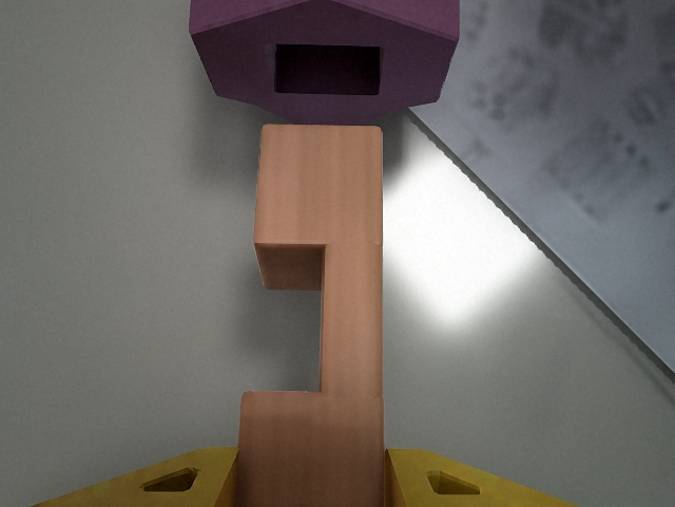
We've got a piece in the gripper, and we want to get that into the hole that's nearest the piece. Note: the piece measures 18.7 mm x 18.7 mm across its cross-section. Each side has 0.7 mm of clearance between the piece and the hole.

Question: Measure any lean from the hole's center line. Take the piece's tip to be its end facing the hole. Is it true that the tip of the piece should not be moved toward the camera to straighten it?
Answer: No

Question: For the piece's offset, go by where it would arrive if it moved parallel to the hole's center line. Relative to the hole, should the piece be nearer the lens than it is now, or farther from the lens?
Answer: Farther

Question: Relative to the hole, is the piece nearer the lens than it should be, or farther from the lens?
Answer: Nearer

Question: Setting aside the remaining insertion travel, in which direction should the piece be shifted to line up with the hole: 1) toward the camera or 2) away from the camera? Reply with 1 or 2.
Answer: 2
